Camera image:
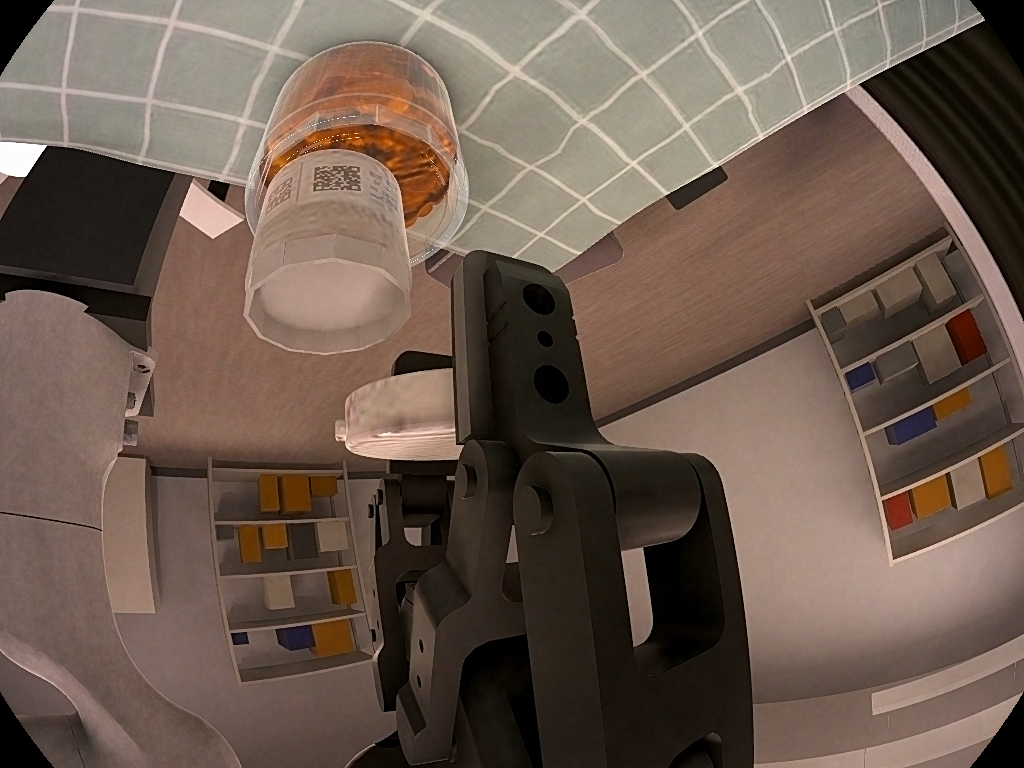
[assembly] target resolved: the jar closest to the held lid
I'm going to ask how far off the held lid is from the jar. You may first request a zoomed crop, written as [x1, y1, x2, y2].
[110, 80, 730, 700]
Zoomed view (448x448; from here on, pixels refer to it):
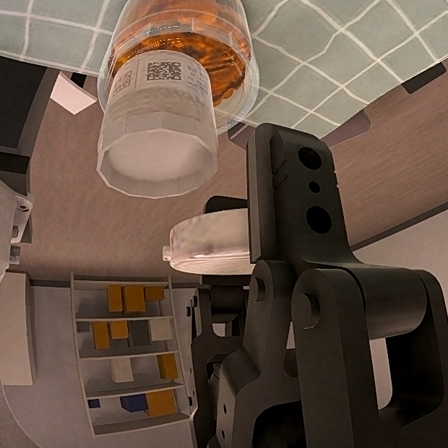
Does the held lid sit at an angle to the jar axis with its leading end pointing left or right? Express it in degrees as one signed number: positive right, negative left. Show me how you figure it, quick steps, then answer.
Leading end at [251, 233]
10 mm back along its center line: [253, 262]
If it were straight, that would be at [256, 262]
The difference has a component of 2.9 px left
At about 2.99 px/mm, that's 2.9 / 2.99 = 1.0 mm
Its tail end leans asin(1.0 / 10) = 6° that way, so its leading end points right
=> 6
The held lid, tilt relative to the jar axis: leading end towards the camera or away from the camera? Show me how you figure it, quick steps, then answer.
If it were straight, the held lid would be seen about 71° from end-on
It's seen about 76° from end-on
Its tail end leans 76 - 71 = 5° away from the camera, so its leading end points towards the camera
=> Towards
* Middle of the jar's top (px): [157, 169]
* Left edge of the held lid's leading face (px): [170, 235]
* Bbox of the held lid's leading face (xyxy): [170, 207, 332, 249]
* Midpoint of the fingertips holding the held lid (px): [251, 179]
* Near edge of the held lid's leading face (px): [264, 207]
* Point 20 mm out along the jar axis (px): [158, 217]
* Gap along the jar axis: 31.8 mm
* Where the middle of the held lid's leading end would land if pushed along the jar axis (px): [238, 155]
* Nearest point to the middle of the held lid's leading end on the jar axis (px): [160, 248]
